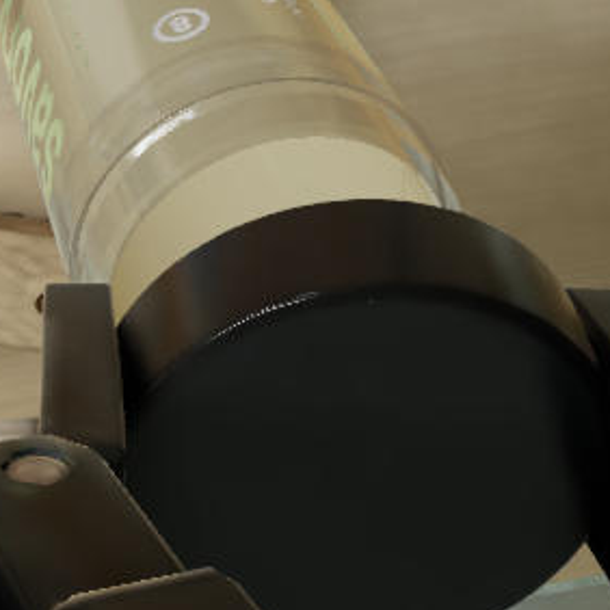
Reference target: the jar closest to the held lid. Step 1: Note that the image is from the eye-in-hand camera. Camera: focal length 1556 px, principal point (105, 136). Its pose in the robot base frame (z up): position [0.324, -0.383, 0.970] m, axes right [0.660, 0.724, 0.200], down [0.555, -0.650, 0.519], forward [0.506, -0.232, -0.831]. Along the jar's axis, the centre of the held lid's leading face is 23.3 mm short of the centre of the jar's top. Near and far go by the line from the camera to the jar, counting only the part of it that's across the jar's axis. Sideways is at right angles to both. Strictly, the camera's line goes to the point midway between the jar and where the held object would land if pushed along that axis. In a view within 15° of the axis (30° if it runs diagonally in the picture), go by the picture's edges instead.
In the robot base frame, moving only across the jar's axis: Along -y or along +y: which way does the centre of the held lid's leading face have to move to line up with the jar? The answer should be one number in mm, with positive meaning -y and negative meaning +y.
1.4
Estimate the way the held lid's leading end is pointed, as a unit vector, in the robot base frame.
[0.09, 0.12, -0.99]
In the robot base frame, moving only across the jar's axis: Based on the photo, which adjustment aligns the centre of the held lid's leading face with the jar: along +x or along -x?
+x
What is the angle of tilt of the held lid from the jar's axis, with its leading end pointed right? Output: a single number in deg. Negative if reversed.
8
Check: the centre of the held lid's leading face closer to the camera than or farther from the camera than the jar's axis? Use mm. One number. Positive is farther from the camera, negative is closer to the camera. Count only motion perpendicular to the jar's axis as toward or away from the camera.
-3.9
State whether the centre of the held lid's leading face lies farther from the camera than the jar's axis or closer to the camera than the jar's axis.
Closer
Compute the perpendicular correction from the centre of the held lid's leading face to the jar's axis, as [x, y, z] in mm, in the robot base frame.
[3.6, -1.4, 0.0]
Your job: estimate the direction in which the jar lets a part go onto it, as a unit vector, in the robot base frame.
[0.00, 0.00, -1.00]
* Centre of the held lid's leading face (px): (338, 398)
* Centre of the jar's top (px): (282, 288)
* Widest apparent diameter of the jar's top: 391 px
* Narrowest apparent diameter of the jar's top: 295 px
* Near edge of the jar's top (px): (211, 145)
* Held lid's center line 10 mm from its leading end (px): (356, 468)
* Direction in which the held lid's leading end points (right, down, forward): [-0.05, -0.54, 0.84]
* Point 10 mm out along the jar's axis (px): (308, 342)
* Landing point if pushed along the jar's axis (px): (272, 264)
